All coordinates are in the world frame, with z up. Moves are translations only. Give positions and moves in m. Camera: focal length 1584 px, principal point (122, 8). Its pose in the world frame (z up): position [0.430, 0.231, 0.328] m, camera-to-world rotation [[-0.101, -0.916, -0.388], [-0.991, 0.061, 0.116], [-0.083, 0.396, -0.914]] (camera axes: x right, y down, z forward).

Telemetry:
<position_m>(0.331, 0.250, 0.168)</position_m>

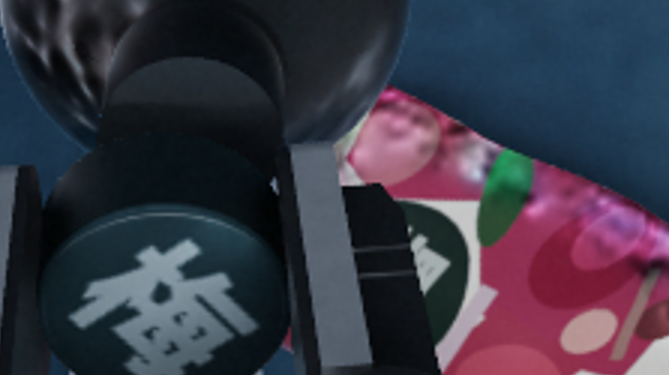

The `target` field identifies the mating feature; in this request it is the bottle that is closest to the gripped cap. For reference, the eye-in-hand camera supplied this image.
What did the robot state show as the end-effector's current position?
(0.331, 0.250, 0.168)
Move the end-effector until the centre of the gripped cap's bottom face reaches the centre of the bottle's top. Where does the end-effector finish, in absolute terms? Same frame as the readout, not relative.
(0.336, 0.247, 0.155)
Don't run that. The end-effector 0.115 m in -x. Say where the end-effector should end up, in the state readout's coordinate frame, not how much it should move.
(0.216, 0.250, 0.168)
